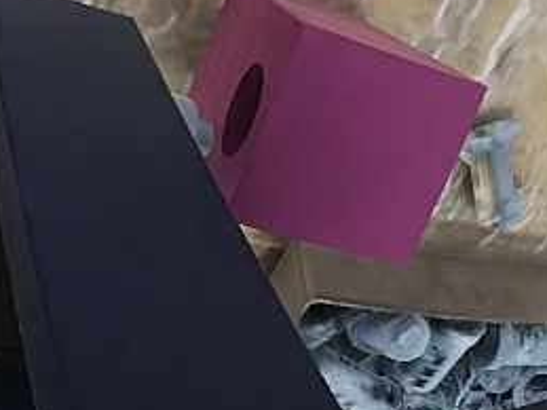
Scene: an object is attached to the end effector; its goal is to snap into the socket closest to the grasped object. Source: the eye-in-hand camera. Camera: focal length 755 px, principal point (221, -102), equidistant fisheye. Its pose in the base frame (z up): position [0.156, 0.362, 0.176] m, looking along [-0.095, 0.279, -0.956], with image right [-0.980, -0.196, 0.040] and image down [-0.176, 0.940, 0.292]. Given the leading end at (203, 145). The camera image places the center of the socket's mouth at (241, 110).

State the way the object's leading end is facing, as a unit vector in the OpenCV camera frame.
[0.88, 0.38, 0.28]
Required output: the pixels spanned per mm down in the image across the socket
5.8
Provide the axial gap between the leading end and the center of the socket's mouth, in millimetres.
4 mm
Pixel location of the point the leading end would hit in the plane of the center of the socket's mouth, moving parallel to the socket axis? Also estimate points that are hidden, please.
(224, 152)
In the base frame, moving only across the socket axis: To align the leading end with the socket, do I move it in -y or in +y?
-y
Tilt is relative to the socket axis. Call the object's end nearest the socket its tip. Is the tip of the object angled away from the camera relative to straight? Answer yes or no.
yes
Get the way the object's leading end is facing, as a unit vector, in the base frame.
[-0.96, 0.26, -0.13]
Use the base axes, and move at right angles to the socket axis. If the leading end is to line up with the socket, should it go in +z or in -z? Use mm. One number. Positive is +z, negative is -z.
-3
